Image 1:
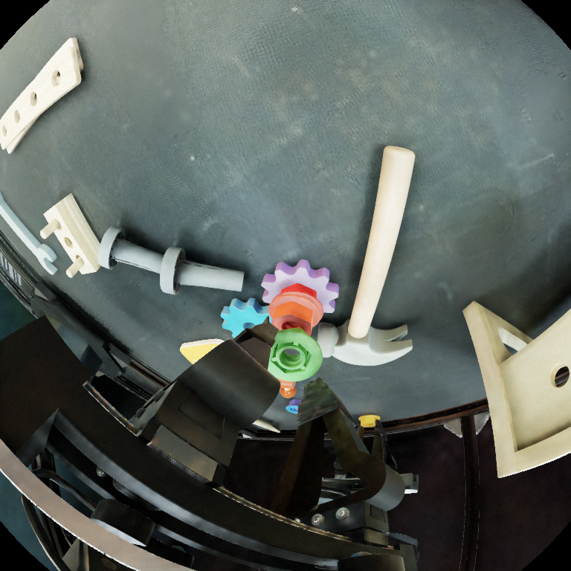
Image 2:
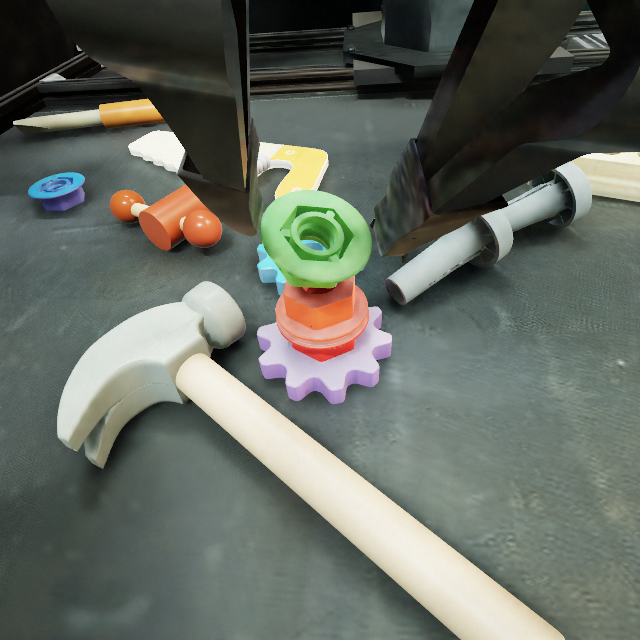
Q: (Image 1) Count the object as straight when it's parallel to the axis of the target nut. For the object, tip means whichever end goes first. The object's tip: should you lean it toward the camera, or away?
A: toward
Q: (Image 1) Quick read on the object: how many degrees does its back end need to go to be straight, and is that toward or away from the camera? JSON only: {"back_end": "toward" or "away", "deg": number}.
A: {"back_end": "away", "deg": 25}
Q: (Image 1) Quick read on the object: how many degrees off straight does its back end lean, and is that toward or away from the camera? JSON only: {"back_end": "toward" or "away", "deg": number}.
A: {"back_end": "toward", "deg": 25}
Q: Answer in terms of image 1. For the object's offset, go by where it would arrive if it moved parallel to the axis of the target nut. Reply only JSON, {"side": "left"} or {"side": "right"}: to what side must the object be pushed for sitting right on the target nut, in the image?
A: {"side": "left"}
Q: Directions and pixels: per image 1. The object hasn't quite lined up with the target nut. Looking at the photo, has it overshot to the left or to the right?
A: It has overshot to the right.
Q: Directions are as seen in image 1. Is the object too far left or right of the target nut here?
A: right
